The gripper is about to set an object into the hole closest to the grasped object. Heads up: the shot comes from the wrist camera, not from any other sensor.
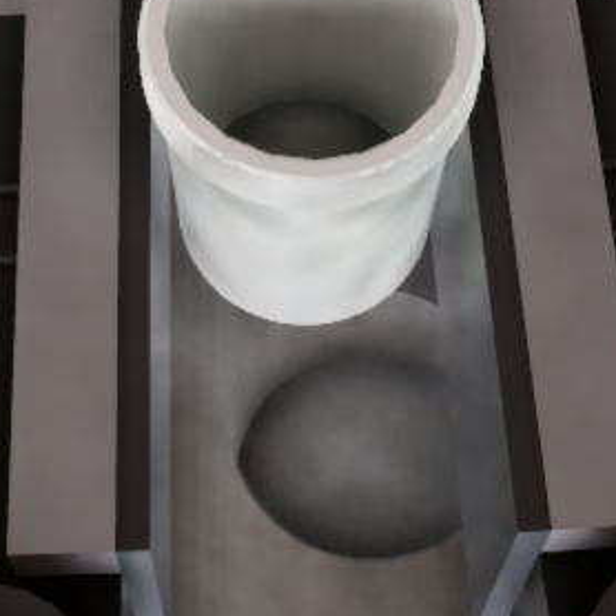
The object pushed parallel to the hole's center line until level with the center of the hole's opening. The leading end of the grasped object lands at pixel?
(306, 343)
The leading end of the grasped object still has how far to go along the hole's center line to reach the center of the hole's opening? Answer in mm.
20.3 mm
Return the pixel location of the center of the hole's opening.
(369, 419)
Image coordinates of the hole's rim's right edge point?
(511, 423)
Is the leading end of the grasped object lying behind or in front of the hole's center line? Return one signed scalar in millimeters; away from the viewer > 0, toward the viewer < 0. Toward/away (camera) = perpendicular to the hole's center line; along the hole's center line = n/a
5.2
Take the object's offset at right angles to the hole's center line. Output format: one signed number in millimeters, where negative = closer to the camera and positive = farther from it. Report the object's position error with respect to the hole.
5.2
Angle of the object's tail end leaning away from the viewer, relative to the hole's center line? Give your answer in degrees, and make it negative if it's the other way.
1.1
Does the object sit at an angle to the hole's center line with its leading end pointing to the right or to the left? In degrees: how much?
Left, 1.2°
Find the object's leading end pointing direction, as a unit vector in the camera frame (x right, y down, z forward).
[-0.02, 0.49, 0.87]
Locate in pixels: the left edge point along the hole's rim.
(228, 415)
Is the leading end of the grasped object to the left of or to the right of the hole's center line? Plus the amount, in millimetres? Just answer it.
Left, 4.4 mm
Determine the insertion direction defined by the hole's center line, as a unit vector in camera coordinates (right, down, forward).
[0.00, 0.48, 0.88]
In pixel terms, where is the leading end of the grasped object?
(304, 219)
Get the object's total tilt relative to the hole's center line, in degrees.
1.7°
